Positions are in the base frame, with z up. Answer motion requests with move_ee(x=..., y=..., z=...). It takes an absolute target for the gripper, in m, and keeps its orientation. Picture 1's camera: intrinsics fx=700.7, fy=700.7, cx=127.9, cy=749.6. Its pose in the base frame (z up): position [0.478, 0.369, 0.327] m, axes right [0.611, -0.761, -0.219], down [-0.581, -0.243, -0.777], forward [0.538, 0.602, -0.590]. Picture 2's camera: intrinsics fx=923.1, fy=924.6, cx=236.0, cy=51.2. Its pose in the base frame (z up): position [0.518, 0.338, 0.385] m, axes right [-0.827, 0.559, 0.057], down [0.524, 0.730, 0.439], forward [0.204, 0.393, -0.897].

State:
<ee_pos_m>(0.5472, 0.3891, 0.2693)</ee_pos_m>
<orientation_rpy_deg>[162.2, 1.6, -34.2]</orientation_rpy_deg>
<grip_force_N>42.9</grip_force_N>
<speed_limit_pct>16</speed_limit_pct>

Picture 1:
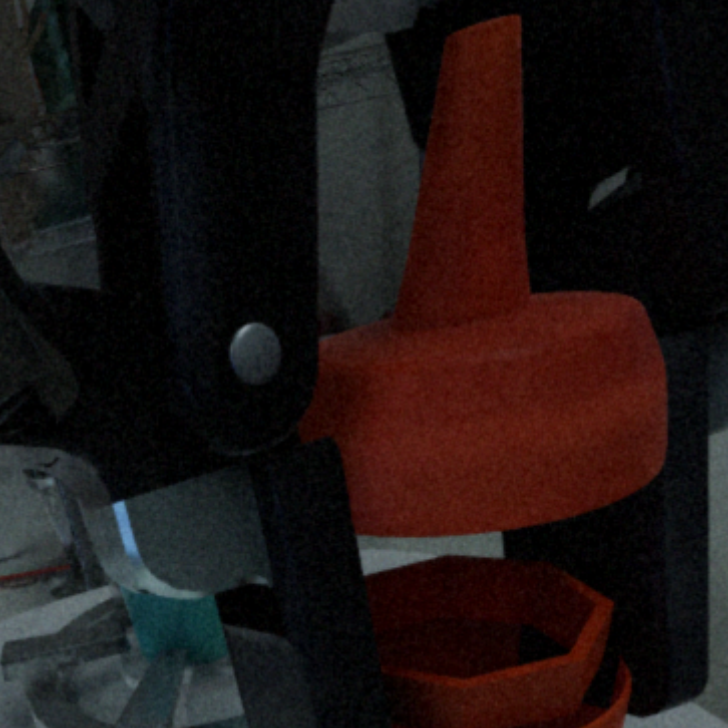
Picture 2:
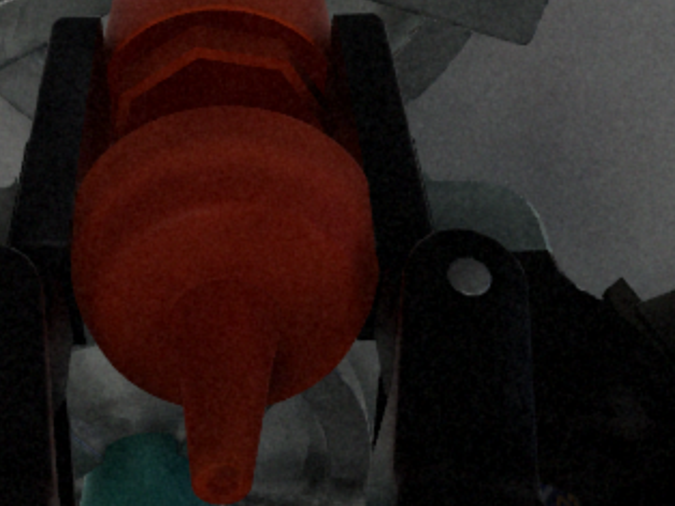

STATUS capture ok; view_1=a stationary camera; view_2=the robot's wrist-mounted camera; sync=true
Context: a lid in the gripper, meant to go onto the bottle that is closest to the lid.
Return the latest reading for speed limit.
16%
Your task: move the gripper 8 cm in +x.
move_ee(x=0.6272, y=0.3891, z=0.2693)
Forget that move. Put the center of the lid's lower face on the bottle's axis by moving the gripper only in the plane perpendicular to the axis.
move_ee(x=0.5457, y=0.3869, z=0.2693)
